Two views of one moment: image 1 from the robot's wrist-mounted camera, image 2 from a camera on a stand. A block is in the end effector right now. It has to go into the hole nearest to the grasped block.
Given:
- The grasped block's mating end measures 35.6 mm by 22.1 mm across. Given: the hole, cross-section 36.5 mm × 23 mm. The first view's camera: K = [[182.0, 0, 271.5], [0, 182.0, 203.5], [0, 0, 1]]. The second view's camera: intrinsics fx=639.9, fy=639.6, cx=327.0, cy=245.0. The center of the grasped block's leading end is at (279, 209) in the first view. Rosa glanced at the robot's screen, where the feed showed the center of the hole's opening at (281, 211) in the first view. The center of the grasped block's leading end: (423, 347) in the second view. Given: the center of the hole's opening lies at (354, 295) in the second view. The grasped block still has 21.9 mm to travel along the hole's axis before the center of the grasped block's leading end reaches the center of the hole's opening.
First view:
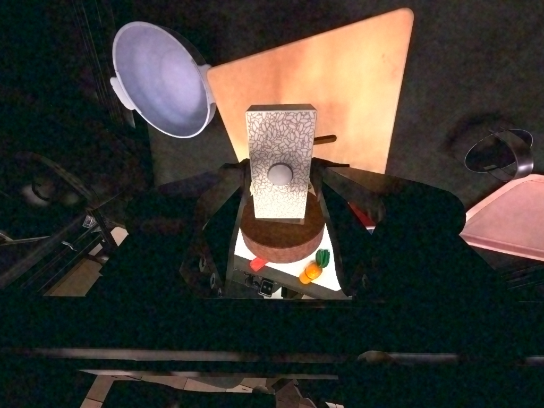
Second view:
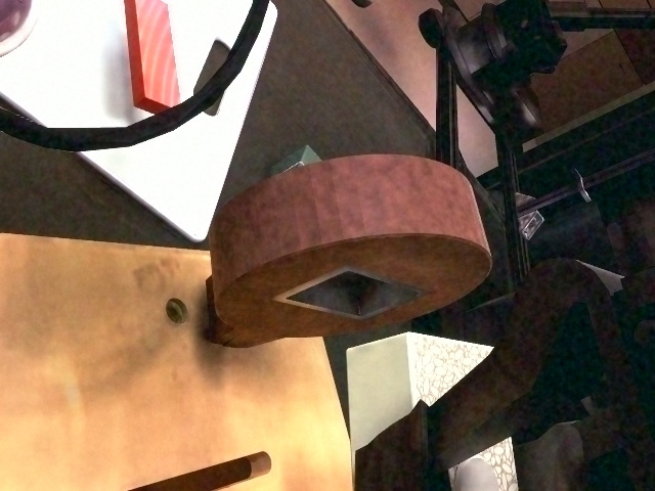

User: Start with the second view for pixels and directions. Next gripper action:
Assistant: Swing the block's rear end 7 degrees to the right, pivoting on its leading end. Roll it 10 degrees clockwise, as seen from its rear end. Move the block 15.6 mm to the left and 13.0 mm away from the viewer. Then guide it straight in.

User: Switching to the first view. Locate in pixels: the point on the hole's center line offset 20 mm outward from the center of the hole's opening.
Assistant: (280, 194)

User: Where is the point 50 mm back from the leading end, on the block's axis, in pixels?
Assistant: (280, 144)

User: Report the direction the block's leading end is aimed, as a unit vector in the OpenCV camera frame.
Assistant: [0.01, 0.81, 0.58]

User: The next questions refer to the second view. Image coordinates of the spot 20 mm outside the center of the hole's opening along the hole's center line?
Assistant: (367, 362)

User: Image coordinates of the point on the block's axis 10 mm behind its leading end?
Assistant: (427, 386)

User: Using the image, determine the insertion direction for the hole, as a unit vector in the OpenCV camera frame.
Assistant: [-0.15, -0.90, 0.40]

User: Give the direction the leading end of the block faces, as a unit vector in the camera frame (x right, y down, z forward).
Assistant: [-0.04, -0.93, 0.36]

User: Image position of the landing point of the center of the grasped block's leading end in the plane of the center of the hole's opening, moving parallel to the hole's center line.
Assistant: (406, 270)

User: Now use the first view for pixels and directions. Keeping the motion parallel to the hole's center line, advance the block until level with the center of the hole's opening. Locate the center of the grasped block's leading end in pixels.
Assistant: (280, 227)
